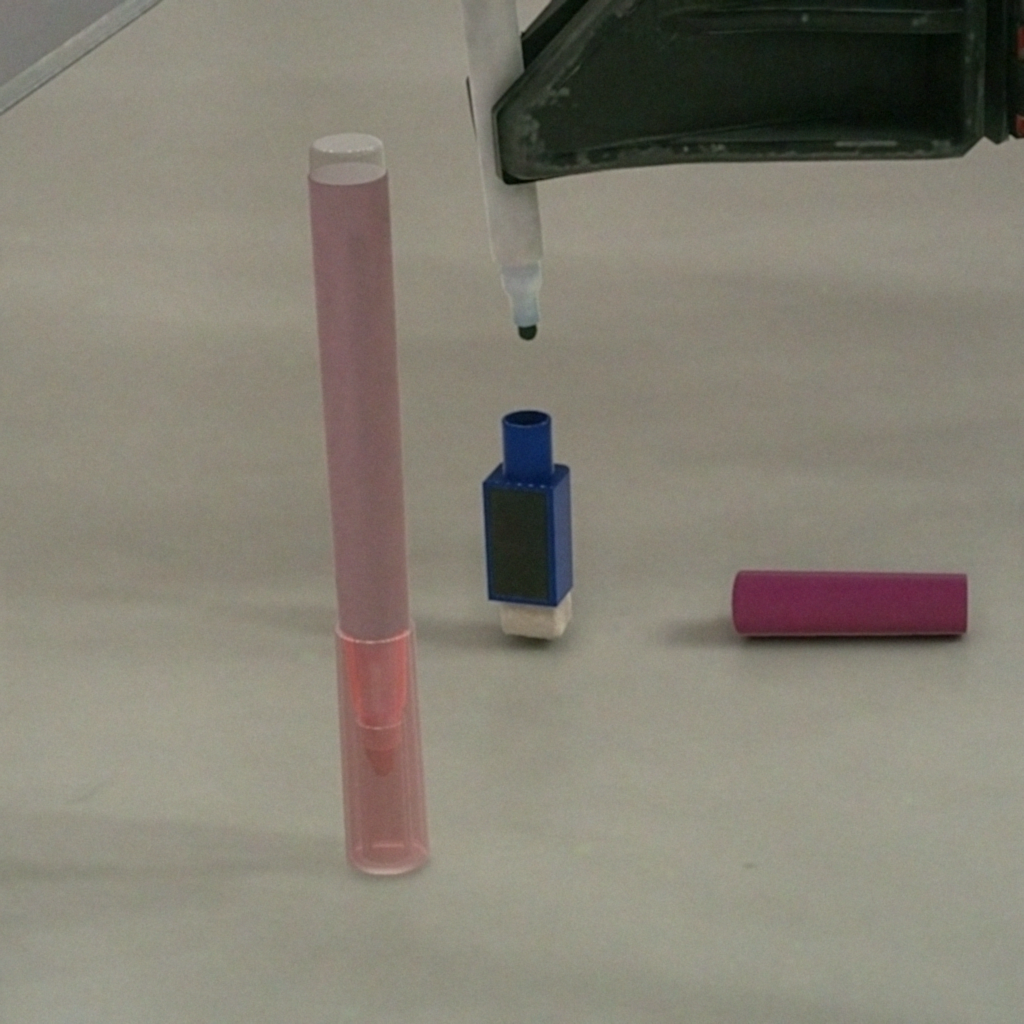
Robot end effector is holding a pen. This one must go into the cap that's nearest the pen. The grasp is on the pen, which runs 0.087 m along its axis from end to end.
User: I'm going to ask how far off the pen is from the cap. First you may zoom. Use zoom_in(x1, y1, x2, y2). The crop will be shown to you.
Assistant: zoom_in(350, 130, 690, 470)
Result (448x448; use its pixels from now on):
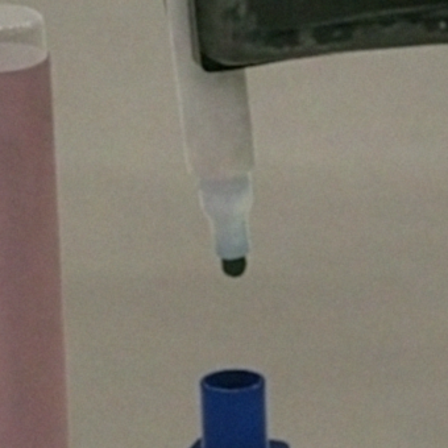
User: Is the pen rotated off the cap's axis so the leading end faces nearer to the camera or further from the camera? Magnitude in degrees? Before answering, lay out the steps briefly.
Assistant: Leading end at (235, 277)
20 mm back along its center line: (218, 136)
If it were straight, that would be at (229, 134)
The difference has a component of 1.5 px nearer to the camera
At about 2.37 px/mm, that's 1.5 / 2.37 = 0.6 mm
Its tail end leans asin(0.6 / 20) = 2° that way, so its leading end points further from the camera
Final answer: 2° further
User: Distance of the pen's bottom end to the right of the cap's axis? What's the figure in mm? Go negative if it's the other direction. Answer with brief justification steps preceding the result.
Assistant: Leading end at (235, 277), cap at (232, 379)
Gap along the axis ≈ 13.5 mm
Pushed straight in, it lands at (239, 372)
Its miss has a component of 7.2 px to the right
Scale that way ≈ 7.46 px/mm
Offset = 7.2 / 7.46 = 1.0 mm
Final answer: 1.0
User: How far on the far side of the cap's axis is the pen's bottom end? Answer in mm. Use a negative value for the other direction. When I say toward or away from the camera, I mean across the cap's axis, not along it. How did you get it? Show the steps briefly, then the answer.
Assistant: Leading end at (235, 277), cap at (232, 379)
Gap along the axis ≈ 13.5 mm
Pushed straight in, it lands at (239, 372)
Its miss has a component of 7.3 px further from the camera
Scale that way ≈ 2.67 px/mm
Offset = 7.3 / 2.67 = 2.7 mm
Final answer: 2.7
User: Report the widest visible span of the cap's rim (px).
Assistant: 55
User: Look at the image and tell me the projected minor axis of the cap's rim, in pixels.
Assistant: 20
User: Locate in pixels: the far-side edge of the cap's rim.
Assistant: (232, 369)
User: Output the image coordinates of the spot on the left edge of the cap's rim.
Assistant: (204, 380)
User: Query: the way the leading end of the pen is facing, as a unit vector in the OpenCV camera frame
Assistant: [0.12, 0.91, 0.41]
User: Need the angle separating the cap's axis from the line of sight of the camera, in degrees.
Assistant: 69
